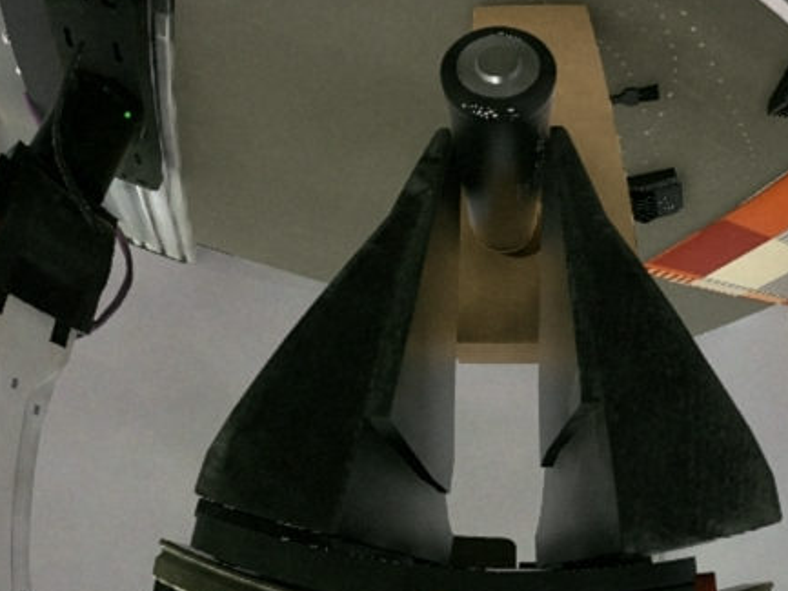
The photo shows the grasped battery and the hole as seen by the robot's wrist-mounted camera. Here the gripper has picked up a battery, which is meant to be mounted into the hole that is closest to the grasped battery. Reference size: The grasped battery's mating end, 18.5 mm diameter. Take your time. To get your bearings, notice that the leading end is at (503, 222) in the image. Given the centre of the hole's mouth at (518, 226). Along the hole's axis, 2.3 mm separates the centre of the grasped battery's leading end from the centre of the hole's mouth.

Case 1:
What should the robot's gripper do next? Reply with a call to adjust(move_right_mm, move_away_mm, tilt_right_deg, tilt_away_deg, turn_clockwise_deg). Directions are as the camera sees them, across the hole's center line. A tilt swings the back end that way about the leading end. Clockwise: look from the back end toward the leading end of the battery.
adjust(4.3, -0.3, -1, 10, 0)

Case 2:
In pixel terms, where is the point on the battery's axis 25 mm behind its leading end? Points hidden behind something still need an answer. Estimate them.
(502, 184)

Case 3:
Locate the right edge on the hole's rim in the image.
(553, 224)

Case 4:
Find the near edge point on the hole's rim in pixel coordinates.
(520, 257)

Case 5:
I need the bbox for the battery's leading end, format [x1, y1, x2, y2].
[471, 192, 535, 253]

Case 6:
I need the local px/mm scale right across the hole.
3.5

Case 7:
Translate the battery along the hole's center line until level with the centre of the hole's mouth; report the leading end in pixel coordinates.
(503, 226)

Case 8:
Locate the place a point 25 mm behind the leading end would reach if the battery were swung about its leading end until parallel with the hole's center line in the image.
(499, 168)

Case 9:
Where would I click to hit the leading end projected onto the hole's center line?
(518, 222)

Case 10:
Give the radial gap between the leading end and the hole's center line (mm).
4.3
